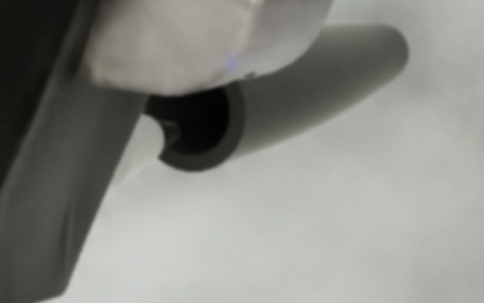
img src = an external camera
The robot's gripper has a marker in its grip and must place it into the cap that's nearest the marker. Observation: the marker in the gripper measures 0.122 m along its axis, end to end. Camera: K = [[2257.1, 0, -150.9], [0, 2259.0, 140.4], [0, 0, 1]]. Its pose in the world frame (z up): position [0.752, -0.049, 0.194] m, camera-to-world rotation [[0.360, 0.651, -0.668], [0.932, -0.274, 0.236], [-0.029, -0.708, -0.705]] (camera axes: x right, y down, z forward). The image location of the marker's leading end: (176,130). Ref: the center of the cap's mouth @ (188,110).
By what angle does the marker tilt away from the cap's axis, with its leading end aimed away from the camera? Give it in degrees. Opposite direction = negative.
2
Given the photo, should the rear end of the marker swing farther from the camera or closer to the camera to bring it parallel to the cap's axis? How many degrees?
farther, 2°
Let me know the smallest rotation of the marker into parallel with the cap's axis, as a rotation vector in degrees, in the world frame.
[2, 1, 0]
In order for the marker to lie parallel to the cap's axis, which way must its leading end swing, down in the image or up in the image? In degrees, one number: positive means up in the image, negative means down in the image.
2
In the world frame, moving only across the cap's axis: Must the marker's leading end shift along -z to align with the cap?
no
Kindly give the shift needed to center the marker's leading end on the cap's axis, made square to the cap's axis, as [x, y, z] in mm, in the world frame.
[-0.4, 1.0, 2.0]
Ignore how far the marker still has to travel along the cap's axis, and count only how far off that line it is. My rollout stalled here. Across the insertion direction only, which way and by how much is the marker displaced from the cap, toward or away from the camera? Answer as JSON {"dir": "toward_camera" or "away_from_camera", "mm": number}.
{"dir": "away_from_camera", "mm": 1.6}
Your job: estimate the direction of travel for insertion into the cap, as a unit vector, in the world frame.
[-0.41, 0.79, -0.46]
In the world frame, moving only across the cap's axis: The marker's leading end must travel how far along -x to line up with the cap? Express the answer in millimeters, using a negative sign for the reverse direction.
0.4
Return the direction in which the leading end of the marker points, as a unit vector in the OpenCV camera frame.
[0.59, -0.12, 0.80]
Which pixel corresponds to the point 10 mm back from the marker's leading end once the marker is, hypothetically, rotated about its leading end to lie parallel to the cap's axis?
(127,145)
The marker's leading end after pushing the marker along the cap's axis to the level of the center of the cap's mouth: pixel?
(180,129)
